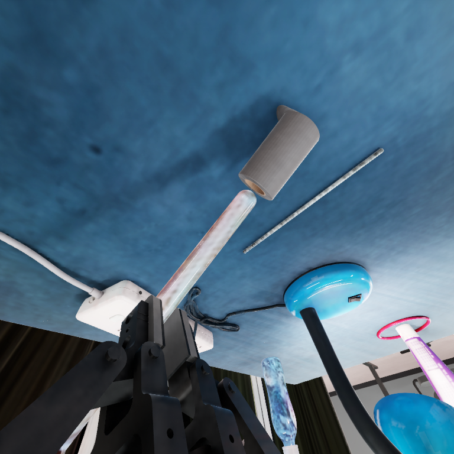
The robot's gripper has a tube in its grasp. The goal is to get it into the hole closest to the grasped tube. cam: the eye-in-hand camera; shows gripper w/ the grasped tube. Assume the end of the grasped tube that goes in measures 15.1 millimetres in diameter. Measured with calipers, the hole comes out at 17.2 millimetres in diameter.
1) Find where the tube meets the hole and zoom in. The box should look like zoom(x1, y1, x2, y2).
zoom(190, 170, 290, 270)
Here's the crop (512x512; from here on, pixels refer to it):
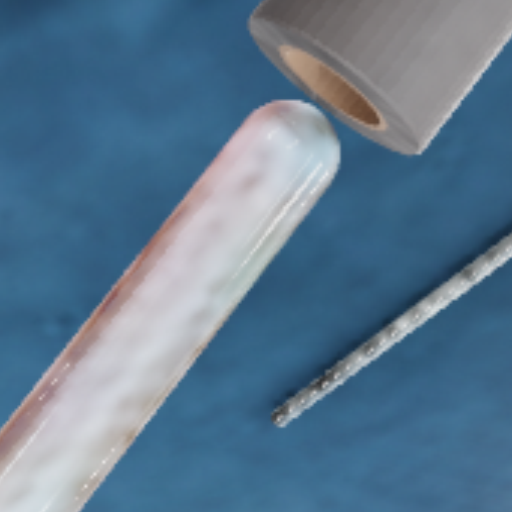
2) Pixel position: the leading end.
(318, 113)
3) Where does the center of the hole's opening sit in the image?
(332, 88)
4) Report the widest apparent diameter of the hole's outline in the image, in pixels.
118 px
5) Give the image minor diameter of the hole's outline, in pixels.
26 px
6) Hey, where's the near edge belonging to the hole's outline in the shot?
(340, 77)
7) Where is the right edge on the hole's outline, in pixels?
(379, 125)
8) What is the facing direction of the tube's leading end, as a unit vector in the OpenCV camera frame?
[0.61, -0.78, 0.12]
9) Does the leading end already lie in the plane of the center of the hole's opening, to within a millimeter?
no
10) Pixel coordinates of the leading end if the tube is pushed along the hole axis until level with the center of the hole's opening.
(337, 88)
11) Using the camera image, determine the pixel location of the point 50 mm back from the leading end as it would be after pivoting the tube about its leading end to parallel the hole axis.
(107, 388)
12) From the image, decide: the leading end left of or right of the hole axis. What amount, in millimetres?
0 mm
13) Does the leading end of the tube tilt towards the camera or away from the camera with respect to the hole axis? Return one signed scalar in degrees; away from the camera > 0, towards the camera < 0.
+8
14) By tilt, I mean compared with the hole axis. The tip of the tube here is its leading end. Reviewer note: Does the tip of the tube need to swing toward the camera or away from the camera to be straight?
The tip needs to swing 8° toward the camera.
